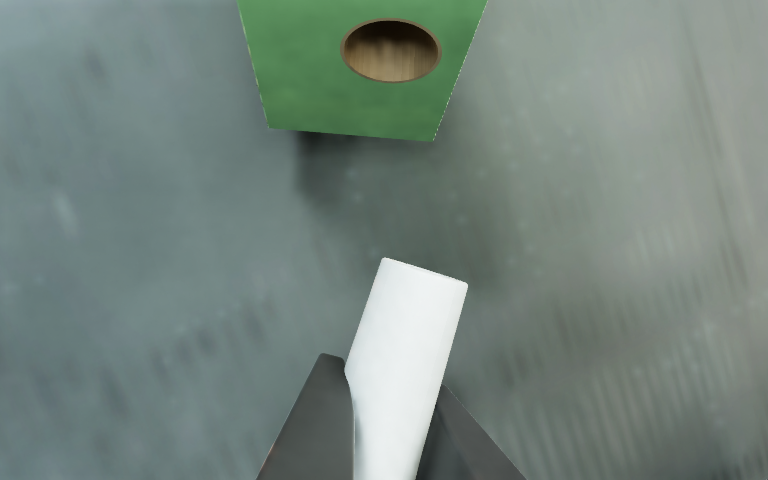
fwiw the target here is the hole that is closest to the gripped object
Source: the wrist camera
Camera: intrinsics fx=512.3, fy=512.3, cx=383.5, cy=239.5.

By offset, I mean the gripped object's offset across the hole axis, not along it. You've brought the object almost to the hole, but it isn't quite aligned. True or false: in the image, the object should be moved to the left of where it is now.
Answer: True

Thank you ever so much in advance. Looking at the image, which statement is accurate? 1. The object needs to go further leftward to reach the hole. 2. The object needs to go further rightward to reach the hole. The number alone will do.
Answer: 1

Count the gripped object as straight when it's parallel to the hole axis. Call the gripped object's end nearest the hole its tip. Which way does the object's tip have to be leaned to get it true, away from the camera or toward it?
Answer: Away

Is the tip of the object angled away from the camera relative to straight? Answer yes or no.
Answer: no

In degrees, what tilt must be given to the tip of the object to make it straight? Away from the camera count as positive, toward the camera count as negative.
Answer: +16°

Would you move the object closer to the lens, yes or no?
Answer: Yes

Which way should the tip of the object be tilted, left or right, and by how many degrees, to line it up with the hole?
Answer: Left, 15 degrees

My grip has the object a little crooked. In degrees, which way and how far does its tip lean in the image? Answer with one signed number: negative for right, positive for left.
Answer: -15°

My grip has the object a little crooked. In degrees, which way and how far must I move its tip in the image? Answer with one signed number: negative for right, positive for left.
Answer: 15°
